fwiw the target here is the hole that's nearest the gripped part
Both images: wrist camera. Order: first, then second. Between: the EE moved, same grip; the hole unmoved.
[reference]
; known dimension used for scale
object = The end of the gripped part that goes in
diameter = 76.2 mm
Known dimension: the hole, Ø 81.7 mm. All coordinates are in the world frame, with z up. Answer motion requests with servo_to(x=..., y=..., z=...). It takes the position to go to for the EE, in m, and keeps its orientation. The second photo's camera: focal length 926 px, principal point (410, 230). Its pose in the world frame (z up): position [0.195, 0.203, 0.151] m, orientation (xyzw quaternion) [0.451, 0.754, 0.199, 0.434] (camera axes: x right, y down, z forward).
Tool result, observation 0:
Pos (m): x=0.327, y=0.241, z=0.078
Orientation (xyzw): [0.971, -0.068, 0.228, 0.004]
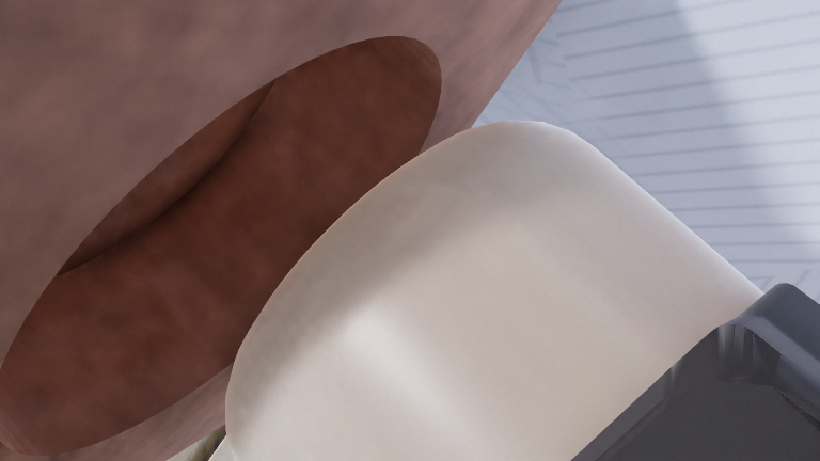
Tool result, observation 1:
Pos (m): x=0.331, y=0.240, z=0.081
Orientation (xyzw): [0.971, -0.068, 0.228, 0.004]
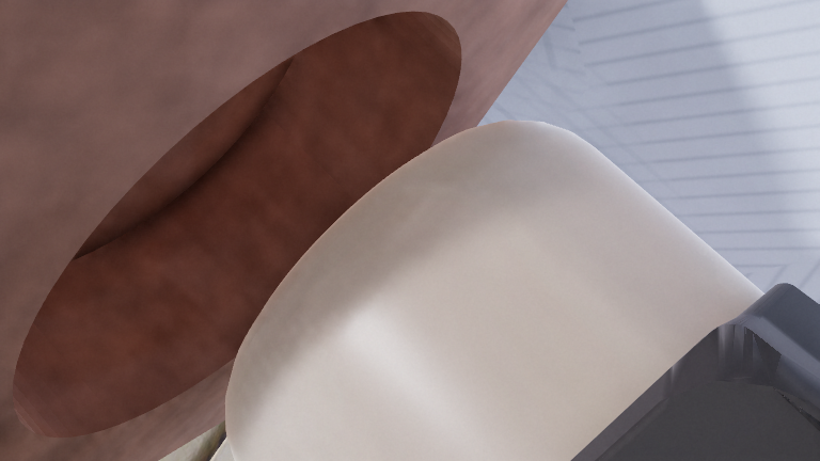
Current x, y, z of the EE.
x=0.331, y=0.240, z=0.081
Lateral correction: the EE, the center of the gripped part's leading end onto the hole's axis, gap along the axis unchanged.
servo_to(x=0.318, y=0.236, z=0.097)
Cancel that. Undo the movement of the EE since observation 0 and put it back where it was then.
servo_to(x=0.327, y=0.241, z=0.078)
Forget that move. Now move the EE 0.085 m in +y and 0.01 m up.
servo_to(x=0.331, y=0.325, z=0.091)
